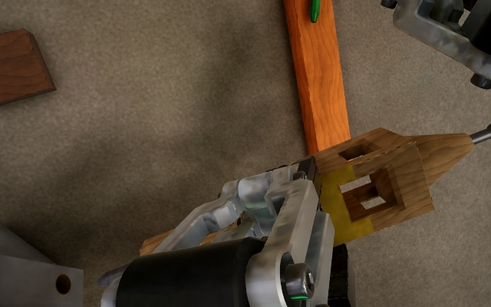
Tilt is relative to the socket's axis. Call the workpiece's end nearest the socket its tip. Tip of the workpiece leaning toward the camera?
Yes

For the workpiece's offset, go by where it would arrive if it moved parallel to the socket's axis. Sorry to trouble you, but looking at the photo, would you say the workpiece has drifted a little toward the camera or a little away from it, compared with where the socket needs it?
toward

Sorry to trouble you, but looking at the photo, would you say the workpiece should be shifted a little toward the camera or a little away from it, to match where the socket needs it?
away

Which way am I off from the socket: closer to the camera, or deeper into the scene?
Closer to the camera.

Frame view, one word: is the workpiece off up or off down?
down

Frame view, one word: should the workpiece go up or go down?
up

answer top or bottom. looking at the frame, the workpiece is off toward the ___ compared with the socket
bottom
